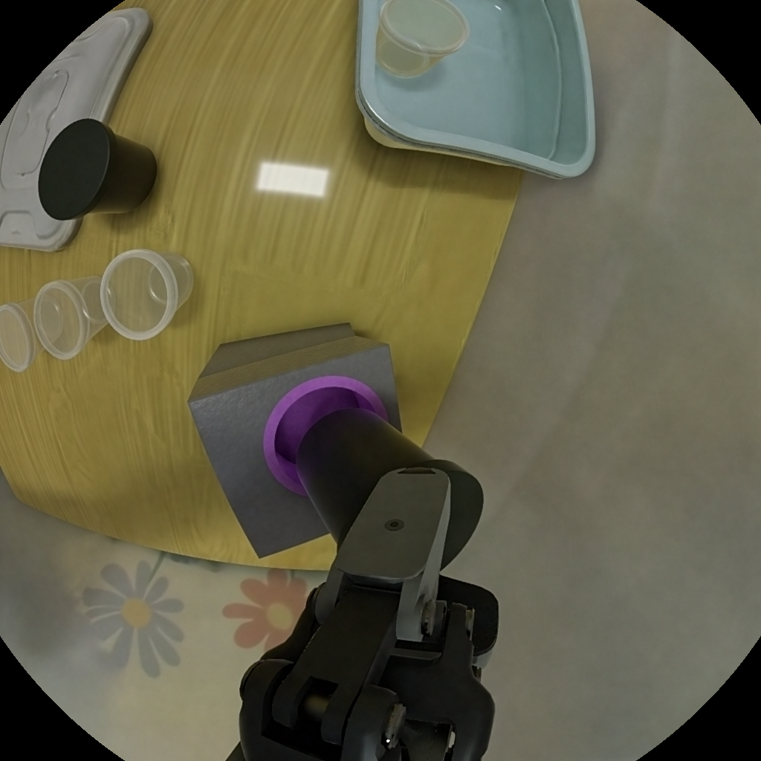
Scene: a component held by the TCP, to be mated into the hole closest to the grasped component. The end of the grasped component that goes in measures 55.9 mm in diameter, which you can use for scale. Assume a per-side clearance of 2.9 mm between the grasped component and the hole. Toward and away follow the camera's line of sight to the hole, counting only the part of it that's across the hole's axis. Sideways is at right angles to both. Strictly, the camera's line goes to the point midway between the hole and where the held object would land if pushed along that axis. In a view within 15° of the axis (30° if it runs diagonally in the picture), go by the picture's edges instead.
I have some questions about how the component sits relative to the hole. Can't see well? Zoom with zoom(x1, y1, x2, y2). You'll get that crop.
zoom(210, 330, 440, 560)
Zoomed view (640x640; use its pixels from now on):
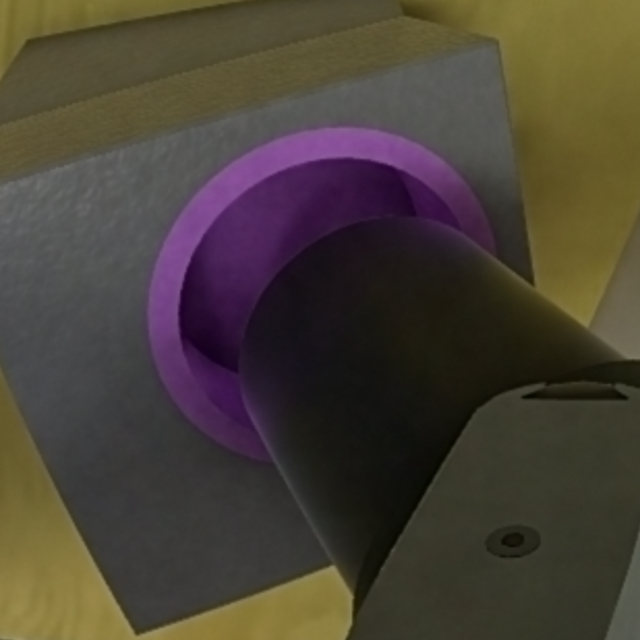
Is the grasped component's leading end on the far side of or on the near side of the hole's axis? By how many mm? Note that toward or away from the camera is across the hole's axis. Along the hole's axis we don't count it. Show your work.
Leading end at (373, 343), hole at (333, 309)
Gap along the axis ≈ 6.7 mm
Pushed straight in, it lands at (361, 329)
Its miss has a component of 33.9 px to the far side
Scale that way ≈ 4.31 px/mm
Offset = 33.9 / 4.31 = 7.9 mm
=> 7.9 mm to the far side
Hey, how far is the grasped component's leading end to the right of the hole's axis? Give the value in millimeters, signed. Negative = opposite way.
1.7
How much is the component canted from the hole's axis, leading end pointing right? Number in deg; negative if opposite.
0
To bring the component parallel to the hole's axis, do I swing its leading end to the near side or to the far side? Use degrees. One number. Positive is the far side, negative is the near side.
5
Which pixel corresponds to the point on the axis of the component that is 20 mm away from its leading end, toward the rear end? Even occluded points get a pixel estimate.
(417, 395)
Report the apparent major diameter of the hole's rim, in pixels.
308
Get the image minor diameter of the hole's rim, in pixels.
270
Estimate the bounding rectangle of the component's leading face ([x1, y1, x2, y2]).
[237, 213, 494, 458]
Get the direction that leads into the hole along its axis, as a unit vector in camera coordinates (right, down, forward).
[-0.44, -0.22, 0.87]
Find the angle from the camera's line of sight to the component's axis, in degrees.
38
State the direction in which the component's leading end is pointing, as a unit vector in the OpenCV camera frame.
[-0.49, -0.28, 0.83]
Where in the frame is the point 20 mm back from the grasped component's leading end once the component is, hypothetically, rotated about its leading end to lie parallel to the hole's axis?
(412, 390)
